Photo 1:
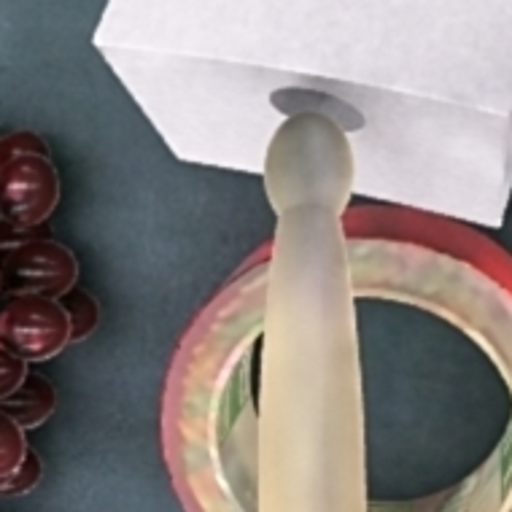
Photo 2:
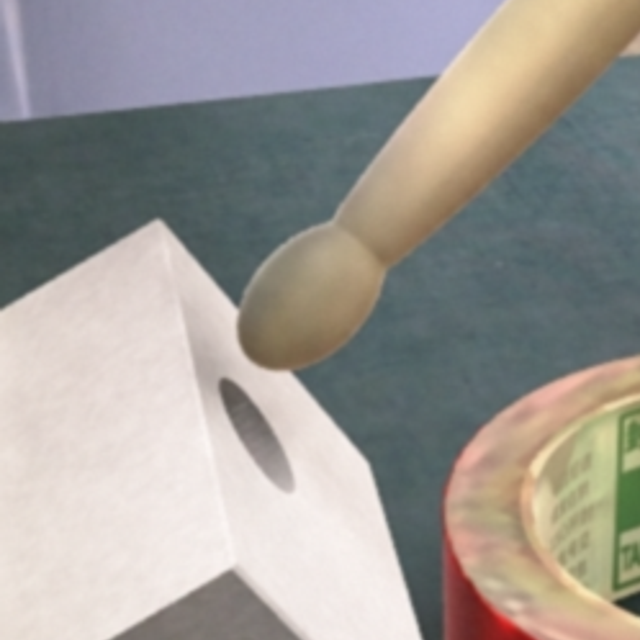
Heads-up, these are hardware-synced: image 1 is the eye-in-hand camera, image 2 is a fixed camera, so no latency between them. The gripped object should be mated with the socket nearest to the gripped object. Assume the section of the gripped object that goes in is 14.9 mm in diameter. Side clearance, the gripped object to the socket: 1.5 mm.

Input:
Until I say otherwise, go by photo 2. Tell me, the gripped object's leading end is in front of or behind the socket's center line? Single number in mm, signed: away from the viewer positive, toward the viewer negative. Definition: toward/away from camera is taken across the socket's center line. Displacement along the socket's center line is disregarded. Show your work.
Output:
Photo 2: leading end at (250, 361), socket at (257, 435)
Photo 1: leading end at (309, 114), socket at (317, 110)
Let g be the gap along the axis, d the offset away from photo 2's camera, and s the offset downward in photo 2
s ≈ -8.9 mm
In photo 2 it looks 4.1 mm out along the axis: 0.97 g + 0.24 d = 4.1
In photo 1 it looks -1.0 mm across the axis (right is positive): 0.93 d - 0.36 s = -1.0
Solving: g = 5.3 mm, d = -4.5 mm
Final answer: -4.5
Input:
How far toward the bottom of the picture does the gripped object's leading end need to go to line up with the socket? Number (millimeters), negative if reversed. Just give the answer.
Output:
+8.9
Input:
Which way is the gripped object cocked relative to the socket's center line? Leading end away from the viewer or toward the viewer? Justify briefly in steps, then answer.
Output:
If it were straight, the gripped object would be seen about 77° from end-on
It's seen about 88° from end-on
Its rear end leans 88 - 77 = 11° away from the viewer, so its leading end points toward the viewer
Final answer: toward
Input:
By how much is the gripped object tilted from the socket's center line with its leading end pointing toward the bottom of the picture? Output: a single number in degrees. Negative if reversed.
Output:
+17
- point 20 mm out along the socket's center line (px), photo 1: (284, 206)
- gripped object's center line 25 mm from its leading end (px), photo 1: (309, 239)
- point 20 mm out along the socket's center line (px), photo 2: (387, 359)
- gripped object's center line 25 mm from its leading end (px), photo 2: (381, 221)
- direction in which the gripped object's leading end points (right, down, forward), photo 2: [-0.66, 0.74, -0.16]
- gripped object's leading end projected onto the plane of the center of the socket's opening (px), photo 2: (214, 382)
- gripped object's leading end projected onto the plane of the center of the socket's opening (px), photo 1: (318, 88)
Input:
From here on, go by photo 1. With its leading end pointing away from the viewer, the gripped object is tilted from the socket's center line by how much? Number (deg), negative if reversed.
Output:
+13
